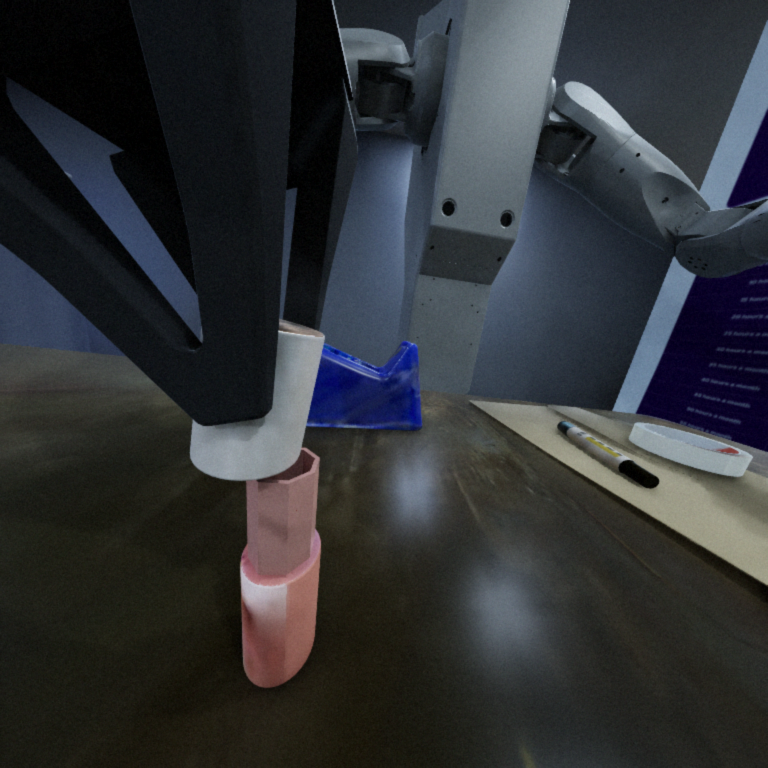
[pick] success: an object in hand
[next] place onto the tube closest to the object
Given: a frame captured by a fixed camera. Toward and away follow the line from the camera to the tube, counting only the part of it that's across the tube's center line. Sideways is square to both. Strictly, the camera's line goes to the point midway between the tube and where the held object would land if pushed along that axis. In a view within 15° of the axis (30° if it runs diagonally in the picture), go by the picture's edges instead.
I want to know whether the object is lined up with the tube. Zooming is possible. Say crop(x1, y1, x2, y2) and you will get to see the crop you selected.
crop(100, 300, 380, 580)
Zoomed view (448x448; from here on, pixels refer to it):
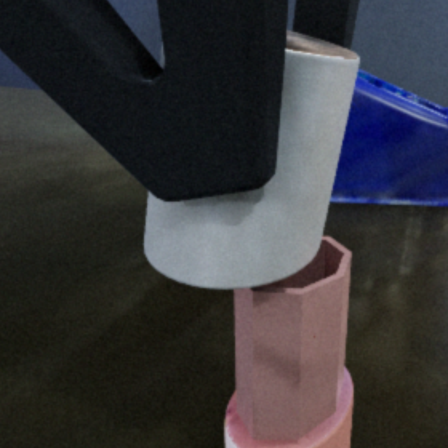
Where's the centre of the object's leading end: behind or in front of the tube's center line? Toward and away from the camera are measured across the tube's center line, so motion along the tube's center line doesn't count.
in front
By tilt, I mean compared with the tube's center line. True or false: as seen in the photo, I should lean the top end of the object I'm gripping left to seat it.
True
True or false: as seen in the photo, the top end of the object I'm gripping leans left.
False
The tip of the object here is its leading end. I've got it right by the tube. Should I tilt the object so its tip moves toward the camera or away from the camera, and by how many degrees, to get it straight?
Tip toward the camera, 4°
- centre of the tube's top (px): (296, 260)
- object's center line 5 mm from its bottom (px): (245, 214)
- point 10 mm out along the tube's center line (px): (297, 212)
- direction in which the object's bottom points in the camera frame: [-0.27, 0.93, 0.23]
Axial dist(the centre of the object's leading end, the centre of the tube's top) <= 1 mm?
no
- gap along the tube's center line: 6.9 mm
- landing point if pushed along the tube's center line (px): (241, 275)
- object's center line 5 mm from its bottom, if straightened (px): (240, 213)
